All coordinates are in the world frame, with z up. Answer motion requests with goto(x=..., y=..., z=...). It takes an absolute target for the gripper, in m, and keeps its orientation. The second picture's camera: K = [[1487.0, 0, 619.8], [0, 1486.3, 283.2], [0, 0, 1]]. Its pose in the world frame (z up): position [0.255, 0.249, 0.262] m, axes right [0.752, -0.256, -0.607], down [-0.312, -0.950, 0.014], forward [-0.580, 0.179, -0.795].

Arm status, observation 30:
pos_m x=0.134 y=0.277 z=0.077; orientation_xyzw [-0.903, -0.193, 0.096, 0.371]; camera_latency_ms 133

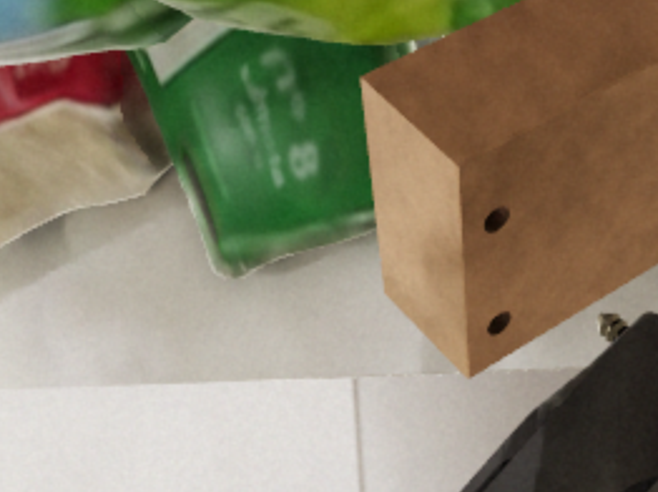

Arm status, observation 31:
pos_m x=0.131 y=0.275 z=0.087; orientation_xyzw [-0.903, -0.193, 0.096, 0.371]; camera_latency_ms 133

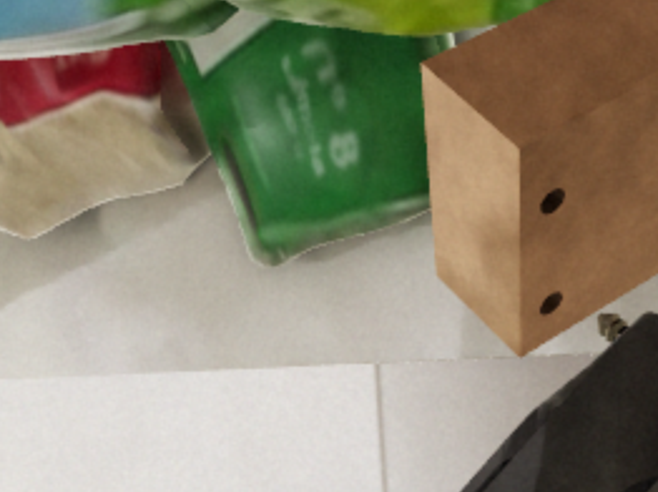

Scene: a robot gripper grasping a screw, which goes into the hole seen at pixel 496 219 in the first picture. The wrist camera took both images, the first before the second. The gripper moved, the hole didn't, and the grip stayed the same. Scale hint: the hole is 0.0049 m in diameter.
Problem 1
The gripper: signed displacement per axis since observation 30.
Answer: x=-0.003 y=-0.002 z=0.010
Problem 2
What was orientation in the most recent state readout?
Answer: [-0.903, -0.193, 0.096, 0.371]
